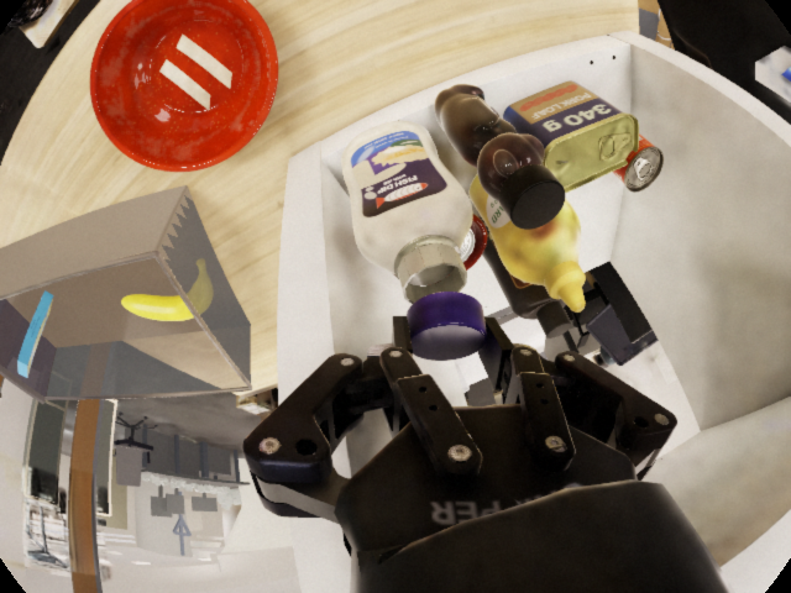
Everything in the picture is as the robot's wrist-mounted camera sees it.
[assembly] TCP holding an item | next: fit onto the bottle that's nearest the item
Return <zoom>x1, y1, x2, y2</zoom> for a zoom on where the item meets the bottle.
<zoom>360, 250, 510, 400</zoom>
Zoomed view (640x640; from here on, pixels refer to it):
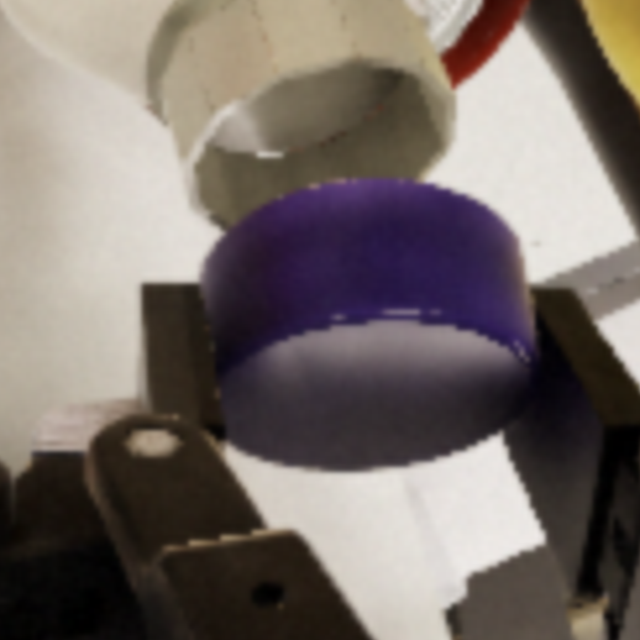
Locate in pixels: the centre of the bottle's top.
[322, 155]
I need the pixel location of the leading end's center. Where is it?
[358, 275]
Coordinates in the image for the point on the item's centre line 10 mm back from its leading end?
[365, 347]
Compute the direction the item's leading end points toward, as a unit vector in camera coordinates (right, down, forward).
[0.00, -0.82, 0.57]
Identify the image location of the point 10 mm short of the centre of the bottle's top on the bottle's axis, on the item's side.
[345, 218]
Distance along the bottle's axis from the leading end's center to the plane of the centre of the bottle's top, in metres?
0.0156 m
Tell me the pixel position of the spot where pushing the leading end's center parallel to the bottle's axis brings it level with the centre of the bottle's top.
[324, 176]
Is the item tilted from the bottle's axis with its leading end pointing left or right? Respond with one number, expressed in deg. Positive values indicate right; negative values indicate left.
11.3
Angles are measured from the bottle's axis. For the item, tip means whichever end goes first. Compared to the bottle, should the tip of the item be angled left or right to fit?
Left.
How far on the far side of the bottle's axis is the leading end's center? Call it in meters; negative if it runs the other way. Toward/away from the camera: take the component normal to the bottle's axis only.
0.0044
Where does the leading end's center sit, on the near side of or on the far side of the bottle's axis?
far side
